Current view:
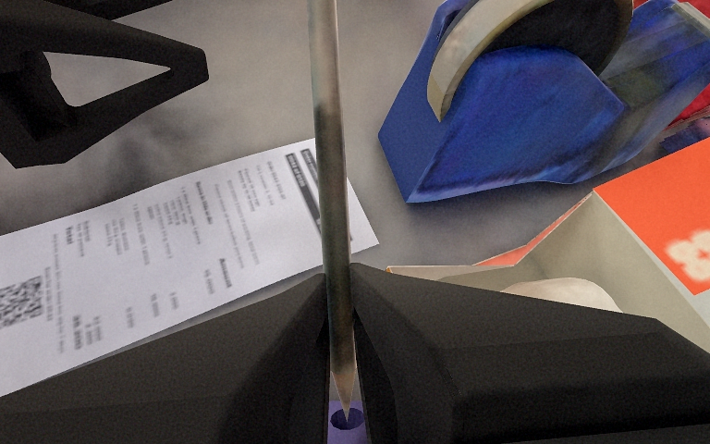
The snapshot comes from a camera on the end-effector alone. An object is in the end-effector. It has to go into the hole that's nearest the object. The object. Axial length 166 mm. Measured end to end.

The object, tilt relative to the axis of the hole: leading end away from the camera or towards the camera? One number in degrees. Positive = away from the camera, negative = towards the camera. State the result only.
-1

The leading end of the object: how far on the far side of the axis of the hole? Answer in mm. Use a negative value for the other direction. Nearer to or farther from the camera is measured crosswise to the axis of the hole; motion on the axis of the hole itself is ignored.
-3.4

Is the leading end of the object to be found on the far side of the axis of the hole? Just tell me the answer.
no
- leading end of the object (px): [347, 422]
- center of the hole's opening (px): [347, 418]
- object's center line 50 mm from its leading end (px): [336, 252]
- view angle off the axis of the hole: 57 degrees
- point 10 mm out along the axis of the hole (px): [345, 386]
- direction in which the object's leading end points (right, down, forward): [0.06, 1.00, 0.03]
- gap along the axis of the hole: 1.1 mm
